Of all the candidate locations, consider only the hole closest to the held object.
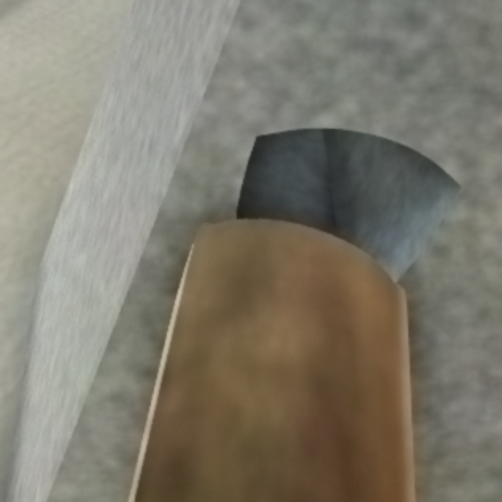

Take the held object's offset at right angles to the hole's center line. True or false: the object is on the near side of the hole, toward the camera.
True

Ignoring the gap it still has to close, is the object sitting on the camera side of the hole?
Yes

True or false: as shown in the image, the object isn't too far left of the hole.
False

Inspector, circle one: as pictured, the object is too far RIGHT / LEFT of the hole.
Left

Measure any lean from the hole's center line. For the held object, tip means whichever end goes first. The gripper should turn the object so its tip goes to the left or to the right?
So the tip goes to the left.

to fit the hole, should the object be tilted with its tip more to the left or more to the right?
left

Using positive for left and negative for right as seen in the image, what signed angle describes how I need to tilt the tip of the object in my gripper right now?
8°

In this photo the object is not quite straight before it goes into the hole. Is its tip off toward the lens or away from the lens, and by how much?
Away from the lens, 2°

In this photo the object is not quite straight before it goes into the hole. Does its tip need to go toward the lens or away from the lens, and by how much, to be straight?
Toward the lens, 2°
